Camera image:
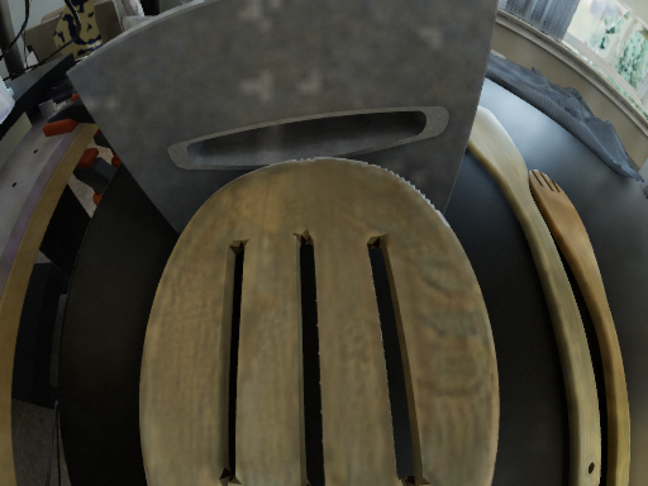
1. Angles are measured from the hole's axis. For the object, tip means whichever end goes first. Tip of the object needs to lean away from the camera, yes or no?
No

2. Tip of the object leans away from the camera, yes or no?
Yes

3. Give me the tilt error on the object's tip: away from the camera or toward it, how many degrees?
Away from the camera, 2°

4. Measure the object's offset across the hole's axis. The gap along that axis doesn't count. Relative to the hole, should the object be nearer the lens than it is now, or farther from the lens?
Nearer

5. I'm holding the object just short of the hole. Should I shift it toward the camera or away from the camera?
I should shift it toward the camera.

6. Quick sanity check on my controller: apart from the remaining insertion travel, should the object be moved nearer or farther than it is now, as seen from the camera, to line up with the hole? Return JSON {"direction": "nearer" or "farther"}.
{"direction": "nearer"}
